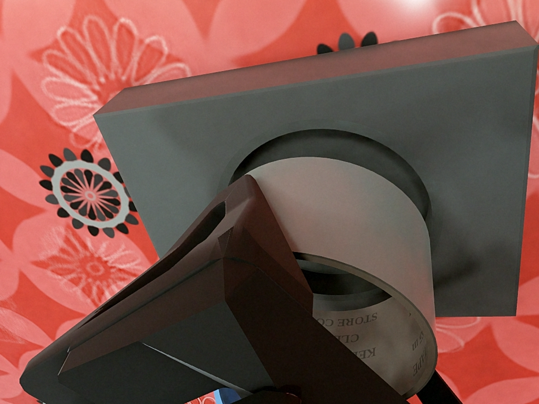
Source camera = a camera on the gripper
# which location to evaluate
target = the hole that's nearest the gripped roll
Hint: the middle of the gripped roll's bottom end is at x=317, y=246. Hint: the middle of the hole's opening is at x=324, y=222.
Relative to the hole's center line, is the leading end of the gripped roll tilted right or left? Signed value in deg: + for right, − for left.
1
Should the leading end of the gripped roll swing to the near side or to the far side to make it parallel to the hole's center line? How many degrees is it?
Far side, 4°
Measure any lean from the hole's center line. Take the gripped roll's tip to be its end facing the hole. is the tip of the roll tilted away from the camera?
no
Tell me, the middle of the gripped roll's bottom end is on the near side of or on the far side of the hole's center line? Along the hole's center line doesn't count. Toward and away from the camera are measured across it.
Near side
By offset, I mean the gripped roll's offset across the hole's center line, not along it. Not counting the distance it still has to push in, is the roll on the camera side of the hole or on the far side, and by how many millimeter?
On the camera side, 1.4 mm.
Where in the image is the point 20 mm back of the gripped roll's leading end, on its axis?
x=310, y=285
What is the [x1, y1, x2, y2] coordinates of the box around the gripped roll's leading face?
[215, 157, 429, 315]
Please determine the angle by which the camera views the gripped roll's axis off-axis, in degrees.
45°
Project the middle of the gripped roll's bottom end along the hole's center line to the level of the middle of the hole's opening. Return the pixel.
x=321, y=219
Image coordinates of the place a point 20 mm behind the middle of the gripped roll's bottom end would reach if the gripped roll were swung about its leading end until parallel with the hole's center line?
x=311, y=283
